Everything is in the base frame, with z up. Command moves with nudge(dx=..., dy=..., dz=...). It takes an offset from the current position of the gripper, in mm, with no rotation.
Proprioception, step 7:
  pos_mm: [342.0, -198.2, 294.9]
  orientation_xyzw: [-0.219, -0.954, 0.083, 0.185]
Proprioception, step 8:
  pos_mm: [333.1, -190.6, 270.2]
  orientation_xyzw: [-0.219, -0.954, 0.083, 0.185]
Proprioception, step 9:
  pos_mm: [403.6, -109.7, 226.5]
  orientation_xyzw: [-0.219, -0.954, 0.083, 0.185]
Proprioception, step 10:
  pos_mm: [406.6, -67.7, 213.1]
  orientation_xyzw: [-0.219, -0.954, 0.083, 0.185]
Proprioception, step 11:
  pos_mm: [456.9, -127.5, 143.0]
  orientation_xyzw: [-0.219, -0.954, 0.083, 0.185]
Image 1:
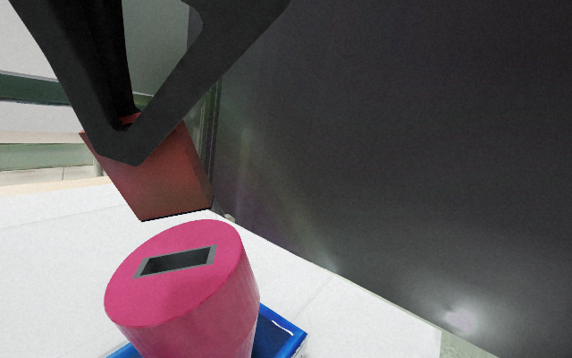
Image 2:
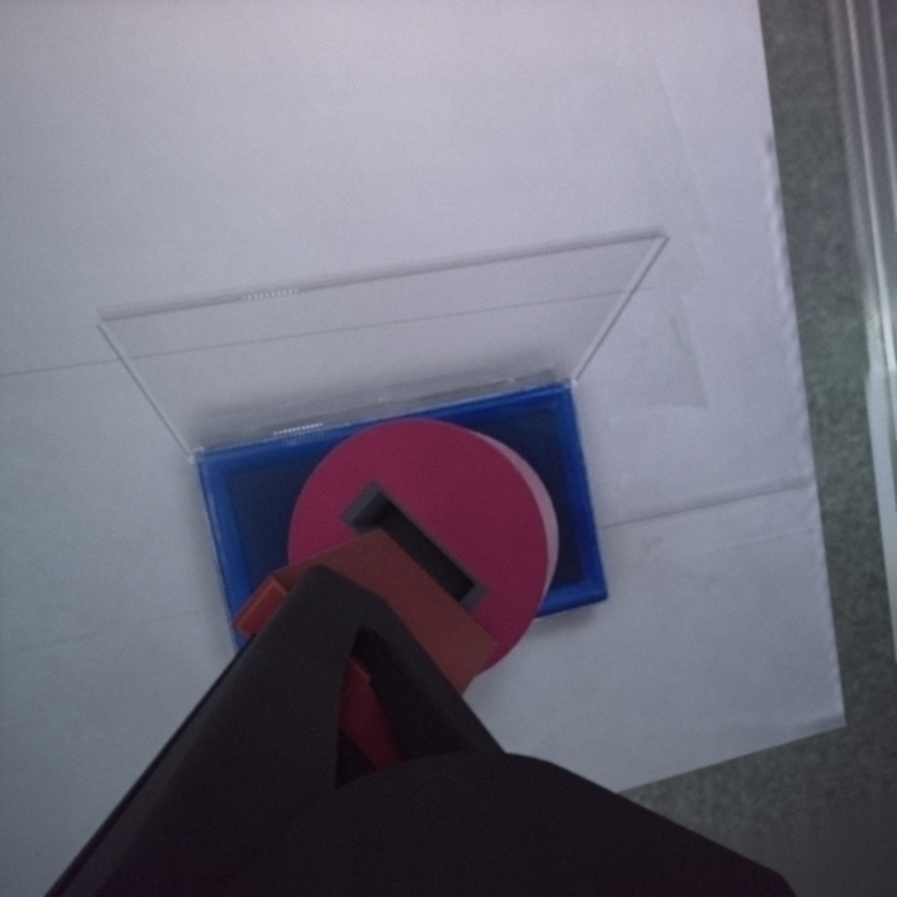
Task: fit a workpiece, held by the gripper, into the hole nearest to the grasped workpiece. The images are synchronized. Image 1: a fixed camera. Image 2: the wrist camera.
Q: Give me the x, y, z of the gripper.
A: [456.9, -127.5, 143.0]
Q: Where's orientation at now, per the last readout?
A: [-0.219, -0.954, 0.083, 0.185]
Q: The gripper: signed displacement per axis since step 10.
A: [50.3, -59.8, -70.1]
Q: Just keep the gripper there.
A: nudge(dx=0.0, dy=0.0, dz=0.0)
